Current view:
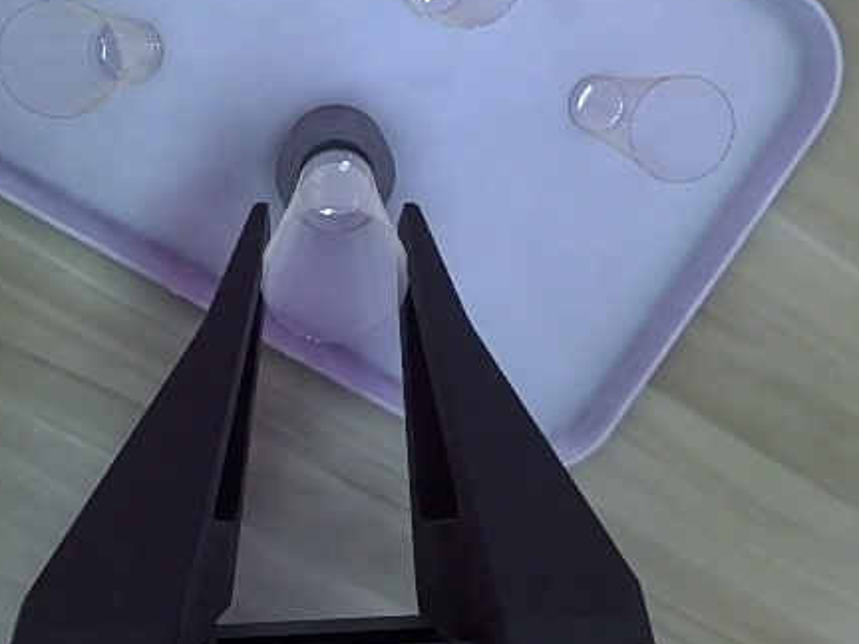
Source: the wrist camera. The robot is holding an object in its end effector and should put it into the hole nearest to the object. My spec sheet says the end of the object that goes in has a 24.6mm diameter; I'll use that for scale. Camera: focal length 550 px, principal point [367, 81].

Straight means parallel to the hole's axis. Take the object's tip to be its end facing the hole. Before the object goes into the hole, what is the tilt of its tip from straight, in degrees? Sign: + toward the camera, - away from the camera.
+5°

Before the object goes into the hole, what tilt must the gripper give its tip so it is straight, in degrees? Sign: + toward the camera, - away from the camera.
-5°

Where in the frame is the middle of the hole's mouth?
[336, 175]

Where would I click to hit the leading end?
[336, 183]

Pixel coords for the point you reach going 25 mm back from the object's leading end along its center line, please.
[335, 218]

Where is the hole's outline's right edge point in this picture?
[373, 174]

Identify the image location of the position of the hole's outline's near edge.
[335, 138]

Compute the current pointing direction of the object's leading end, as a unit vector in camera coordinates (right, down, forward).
[-0.04, -0.19, 0.98]

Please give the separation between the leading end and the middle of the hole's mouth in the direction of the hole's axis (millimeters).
11.0

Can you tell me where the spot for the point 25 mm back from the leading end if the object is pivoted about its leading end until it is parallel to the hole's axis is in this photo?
[337, 209]

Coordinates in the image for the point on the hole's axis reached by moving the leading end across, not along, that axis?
[336, 184]

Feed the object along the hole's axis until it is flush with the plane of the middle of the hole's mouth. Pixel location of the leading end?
[336, 174]
